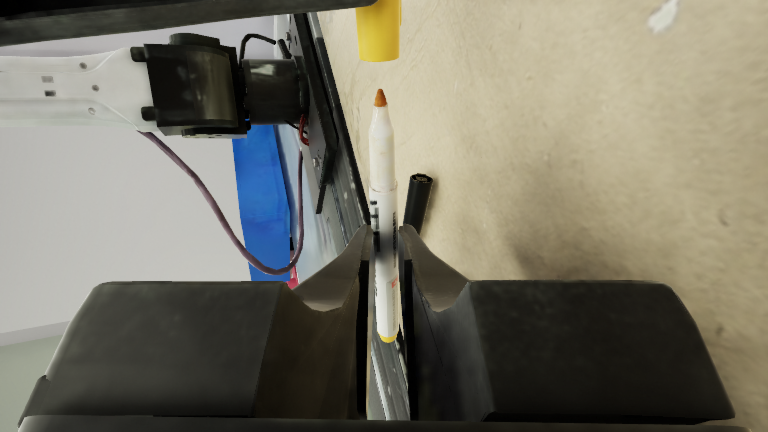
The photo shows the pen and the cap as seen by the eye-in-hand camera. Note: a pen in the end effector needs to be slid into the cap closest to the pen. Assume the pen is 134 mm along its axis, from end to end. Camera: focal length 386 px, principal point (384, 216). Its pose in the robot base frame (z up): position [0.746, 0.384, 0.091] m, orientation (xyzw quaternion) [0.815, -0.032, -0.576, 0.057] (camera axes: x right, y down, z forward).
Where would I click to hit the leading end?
(380, 89)
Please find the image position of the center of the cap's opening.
(379, 57)
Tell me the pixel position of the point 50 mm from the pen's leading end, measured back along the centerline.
(384, 218)
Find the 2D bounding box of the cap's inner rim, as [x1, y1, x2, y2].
[362, 53, 396, 61]
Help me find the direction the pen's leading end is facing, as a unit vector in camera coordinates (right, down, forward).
[-0.02, -0.73, -0.69]
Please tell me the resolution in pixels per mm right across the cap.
3.7
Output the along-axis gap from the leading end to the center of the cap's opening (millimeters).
8.3 mm
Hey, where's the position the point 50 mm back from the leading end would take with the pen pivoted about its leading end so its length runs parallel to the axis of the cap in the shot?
(386, 233)
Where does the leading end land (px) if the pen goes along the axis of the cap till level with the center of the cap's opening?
(379, 57)
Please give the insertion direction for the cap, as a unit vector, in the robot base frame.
[0.50, 0.86, 0.11]
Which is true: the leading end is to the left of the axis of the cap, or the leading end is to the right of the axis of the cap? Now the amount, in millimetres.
Left, 0.1 mm
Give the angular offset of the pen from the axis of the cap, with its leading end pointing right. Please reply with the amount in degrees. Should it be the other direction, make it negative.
0.4
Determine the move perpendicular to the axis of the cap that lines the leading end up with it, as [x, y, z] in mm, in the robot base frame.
[-0.1, 0.1, -0.2]
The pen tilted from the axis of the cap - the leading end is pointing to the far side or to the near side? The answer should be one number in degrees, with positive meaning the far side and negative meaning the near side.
-9.6
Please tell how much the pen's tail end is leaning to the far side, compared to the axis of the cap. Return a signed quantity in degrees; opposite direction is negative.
9.6
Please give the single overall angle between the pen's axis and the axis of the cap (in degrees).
9.6°
